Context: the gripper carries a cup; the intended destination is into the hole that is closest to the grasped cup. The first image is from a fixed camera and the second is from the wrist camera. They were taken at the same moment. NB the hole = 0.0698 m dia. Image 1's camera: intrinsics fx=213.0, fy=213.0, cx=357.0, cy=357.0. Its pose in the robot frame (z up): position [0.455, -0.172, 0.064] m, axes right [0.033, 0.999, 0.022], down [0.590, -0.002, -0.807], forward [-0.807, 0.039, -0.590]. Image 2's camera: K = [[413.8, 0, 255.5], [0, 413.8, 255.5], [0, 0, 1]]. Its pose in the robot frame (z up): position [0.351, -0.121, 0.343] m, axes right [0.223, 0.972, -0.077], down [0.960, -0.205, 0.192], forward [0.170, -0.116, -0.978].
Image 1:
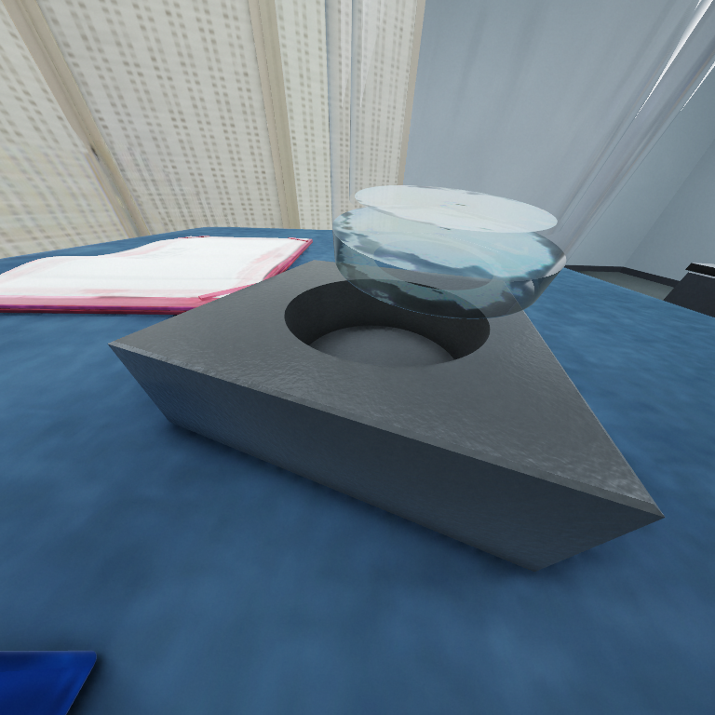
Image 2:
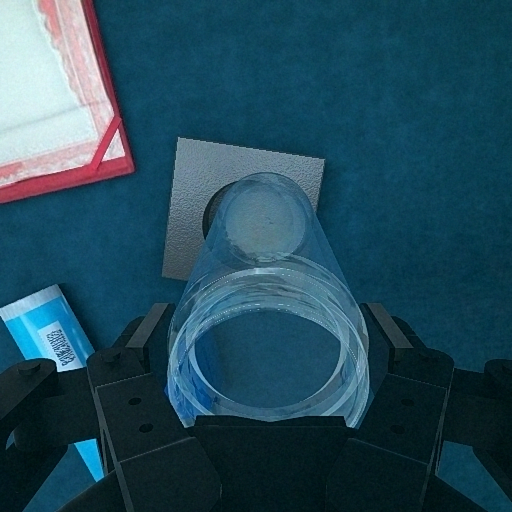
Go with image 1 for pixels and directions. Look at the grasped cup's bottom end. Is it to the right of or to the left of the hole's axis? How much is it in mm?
13.8 mm right

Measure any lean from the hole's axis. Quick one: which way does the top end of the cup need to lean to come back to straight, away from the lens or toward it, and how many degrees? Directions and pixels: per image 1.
Away from the lens, 10°

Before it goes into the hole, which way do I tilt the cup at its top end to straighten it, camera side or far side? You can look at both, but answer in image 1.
Far side

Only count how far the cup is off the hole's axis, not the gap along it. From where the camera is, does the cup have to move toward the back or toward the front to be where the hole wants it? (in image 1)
front

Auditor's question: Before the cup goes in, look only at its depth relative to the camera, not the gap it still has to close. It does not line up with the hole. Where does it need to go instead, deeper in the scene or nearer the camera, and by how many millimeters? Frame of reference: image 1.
Nearer the camera, 8.6 mm

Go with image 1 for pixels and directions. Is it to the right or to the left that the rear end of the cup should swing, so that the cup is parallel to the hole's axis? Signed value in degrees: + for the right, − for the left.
-4

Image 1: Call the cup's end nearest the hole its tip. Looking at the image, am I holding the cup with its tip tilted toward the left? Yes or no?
Yes

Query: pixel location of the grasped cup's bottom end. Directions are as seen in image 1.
x=430, y=262

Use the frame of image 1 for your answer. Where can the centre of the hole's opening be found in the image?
x=383, y=307

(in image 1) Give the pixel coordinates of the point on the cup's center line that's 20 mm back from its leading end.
x=452, y=190

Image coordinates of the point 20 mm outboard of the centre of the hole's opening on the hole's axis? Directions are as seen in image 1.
x=389, y=245

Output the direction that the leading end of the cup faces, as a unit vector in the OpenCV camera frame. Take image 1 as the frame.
[-0.05, 0.69, 0.72]

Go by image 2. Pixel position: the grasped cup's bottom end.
x=265, y=218

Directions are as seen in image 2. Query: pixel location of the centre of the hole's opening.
x=247, y=226

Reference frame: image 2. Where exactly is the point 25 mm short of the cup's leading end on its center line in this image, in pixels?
x=265, y=228

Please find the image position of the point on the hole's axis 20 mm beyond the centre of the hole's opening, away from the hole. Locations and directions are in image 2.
x=245, y=230

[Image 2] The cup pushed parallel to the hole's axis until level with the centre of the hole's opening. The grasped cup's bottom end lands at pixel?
x=266, y=216

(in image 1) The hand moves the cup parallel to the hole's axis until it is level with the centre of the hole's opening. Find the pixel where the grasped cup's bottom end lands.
x=422, y=302
